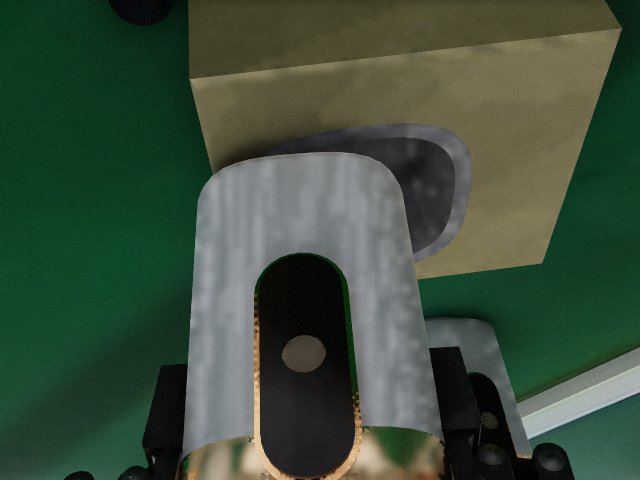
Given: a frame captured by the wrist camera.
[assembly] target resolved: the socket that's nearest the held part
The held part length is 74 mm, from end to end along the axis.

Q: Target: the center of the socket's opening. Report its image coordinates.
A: [359, 209]
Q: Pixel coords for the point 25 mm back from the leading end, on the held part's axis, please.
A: [307, 305]
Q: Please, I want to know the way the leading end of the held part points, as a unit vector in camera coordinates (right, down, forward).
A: [-0.06, -0.79, 0.61]
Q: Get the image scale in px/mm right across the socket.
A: 3.9
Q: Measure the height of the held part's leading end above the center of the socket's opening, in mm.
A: 6.1
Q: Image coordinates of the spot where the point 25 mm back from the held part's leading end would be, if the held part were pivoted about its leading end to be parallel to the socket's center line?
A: [314, 304]
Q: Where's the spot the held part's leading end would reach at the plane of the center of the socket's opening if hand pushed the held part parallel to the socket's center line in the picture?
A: [299, 200]
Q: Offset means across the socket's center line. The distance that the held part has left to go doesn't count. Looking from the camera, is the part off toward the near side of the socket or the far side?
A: Near side
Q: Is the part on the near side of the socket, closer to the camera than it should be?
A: Yes
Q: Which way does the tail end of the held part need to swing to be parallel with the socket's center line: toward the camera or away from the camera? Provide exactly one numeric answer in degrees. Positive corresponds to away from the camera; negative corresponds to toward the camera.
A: 0
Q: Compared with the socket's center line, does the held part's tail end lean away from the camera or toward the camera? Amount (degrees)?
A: 0°
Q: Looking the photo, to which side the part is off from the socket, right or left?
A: Left
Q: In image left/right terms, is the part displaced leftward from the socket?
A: Yes
